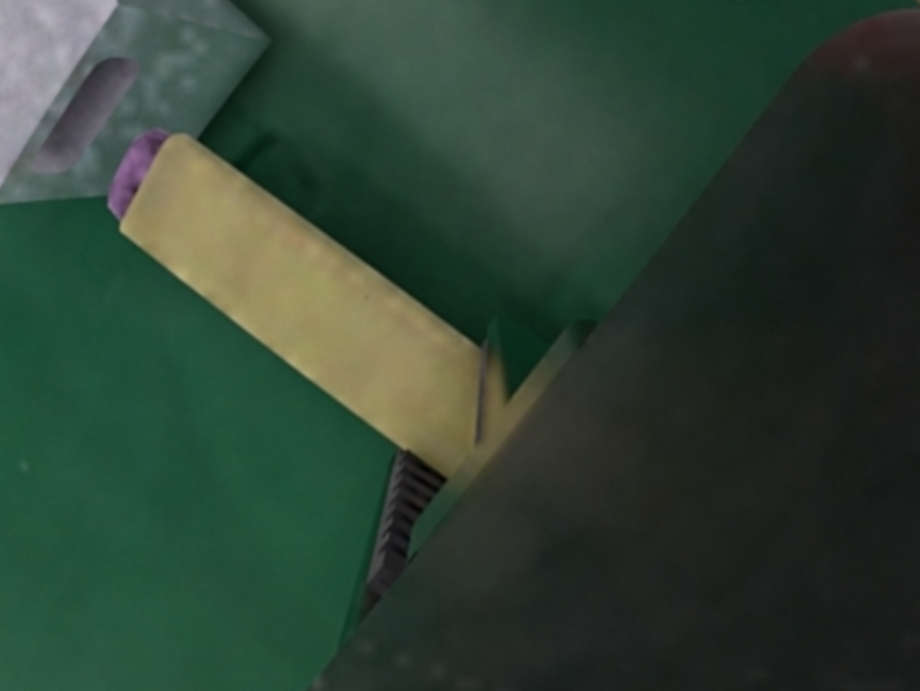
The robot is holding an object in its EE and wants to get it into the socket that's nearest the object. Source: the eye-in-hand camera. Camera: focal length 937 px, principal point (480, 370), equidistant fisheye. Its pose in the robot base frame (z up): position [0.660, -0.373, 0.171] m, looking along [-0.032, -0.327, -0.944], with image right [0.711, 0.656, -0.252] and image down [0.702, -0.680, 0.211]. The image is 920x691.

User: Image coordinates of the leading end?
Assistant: (128, 163)
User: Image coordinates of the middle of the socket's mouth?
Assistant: (85, 116)
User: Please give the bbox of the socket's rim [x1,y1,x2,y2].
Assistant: [32, 57, 140, 173]
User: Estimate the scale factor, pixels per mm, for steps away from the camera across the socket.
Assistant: 2.8
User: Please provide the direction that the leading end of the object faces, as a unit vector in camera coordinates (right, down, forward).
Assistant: [-0.80, -0.59, 0.02]
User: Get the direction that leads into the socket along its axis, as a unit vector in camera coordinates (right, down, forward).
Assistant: [-0.71, -0.70, 0.03]
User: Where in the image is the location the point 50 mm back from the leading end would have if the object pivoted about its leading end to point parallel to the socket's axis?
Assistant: (332, 375)
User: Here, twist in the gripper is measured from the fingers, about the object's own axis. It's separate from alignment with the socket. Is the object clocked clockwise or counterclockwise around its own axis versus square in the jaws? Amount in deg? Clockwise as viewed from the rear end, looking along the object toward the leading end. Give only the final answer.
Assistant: clockwise, 1°
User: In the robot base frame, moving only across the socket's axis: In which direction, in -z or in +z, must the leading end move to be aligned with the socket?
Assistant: +z
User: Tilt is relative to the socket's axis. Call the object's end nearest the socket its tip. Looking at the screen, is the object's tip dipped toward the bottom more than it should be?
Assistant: Yes
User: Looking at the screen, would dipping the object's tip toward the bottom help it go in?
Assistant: No
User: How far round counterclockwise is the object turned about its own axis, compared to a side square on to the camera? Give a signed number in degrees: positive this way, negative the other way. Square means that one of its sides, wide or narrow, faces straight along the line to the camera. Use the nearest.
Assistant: +21
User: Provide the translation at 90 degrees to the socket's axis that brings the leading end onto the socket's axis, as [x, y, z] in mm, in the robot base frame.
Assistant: [0.0, 0.9, 1.6]
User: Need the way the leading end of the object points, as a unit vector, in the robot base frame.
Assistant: [-0.99, -0.13, 0.06]
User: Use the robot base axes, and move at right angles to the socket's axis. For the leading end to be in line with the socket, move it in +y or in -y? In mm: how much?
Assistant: +y, 1 mm
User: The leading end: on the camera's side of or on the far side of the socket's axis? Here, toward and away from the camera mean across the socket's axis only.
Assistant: far side
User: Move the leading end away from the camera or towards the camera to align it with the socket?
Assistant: towards
